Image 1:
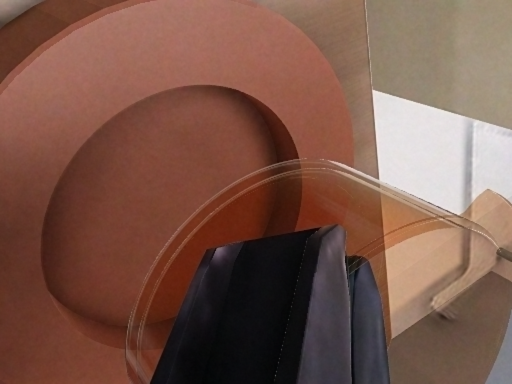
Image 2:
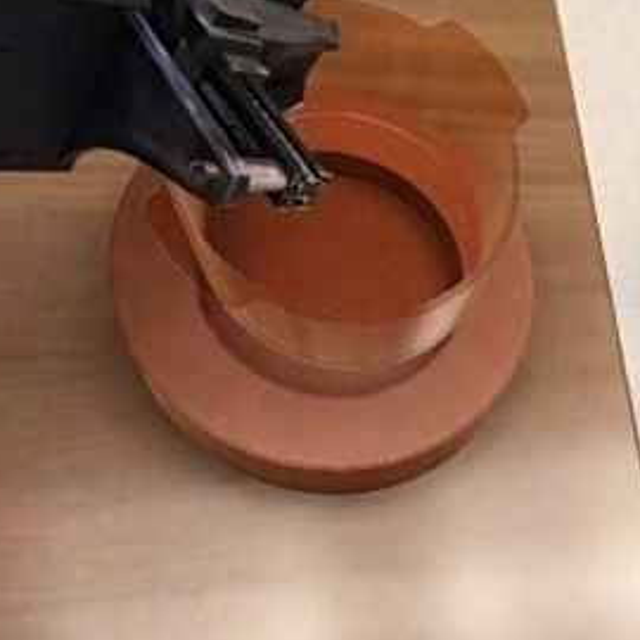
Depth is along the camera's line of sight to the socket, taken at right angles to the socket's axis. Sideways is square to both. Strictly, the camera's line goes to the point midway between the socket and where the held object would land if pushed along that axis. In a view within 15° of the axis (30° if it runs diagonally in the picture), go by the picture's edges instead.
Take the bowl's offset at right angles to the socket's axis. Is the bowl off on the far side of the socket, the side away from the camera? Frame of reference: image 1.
Yes
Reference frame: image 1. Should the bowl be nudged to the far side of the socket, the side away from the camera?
No
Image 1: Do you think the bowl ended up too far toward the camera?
No
